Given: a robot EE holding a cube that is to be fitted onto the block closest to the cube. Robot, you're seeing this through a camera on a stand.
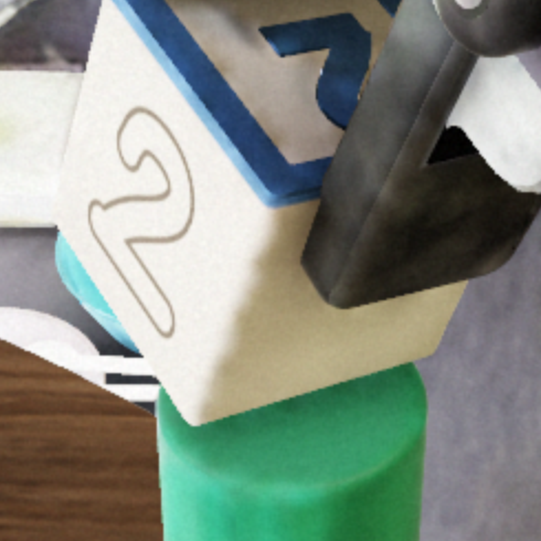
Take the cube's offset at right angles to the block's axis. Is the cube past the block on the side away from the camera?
Yes
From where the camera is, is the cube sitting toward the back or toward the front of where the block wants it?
back
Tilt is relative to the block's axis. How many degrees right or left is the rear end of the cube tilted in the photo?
15.8° right.
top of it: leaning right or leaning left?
right
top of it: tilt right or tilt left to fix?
left
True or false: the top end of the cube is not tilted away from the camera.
True
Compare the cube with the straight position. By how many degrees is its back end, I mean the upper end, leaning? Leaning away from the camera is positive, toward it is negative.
-5.6°
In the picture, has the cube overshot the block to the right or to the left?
It has overshot to the left.
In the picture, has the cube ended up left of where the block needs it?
Yes
